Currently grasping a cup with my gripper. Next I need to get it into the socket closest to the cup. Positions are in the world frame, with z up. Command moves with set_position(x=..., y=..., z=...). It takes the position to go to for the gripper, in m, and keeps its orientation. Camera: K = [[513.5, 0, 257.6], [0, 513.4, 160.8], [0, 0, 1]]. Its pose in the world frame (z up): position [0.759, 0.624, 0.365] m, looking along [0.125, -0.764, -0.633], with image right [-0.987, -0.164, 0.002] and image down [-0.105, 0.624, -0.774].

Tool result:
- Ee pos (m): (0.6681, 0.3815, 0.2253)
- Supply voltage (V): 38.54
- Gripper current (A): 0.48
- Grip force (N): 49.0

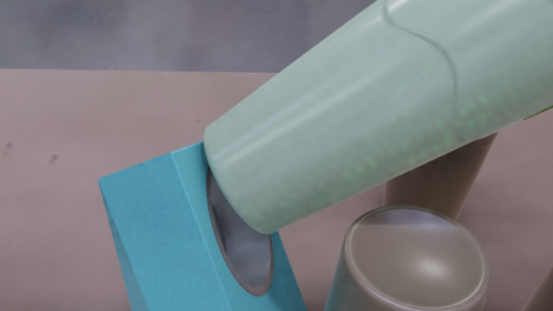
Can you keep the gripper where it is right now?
set_position(x=0.6681, y=0.3815, z=0.2253)
